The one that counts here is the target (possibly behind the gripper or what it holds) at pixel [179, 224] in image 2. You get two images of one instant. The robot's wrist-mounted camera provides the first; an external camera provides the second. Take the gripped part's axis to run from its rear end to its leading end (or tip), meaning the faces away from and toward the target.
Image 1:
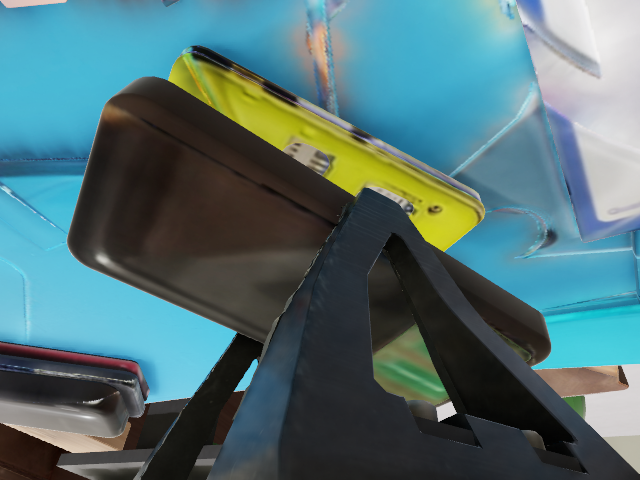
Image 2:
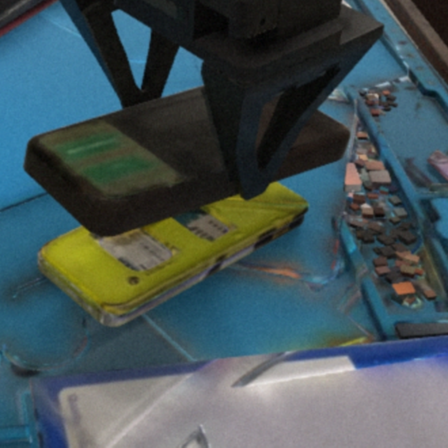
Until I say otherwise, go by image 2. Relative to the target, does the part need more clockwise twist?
No.
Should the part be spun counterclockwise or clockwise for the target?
Counterclockwise
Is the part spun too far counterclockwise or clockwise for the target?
Clockwise
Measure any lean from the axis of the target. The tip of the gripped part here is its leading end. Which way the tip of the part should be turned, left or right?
It should be turned to the right.
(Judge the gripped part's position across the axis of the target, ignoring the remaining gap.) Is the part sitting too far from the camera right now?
No
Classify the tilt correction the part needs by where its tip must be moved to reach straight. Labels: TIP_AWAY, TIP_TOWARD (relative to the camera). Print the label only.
TIP_AWAY
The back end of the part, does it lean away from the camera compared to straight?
Yes
